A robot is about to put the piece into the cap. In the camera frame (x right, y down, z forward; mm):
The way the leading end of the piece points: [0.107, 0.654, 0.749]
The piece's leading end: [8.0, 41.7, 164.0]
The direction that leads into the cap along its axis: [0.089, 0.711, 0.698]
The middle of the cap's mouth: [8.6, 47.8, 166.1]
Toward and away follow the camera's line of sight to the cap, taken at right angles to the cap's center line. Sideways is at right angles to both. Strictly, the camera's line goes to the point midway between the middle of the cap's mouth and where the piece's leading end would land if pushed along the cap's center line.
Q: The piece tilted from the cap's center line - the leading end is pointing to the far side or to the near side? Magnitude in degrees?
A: Far side, 4 degrees

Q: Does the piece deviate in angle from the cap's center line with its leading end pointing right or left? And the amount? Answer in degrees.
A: Right, 1 degree

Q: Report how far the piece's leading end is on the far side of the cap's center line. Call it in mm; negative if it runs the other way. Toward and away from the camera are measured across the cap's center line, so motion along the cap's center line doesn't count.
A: 2.8
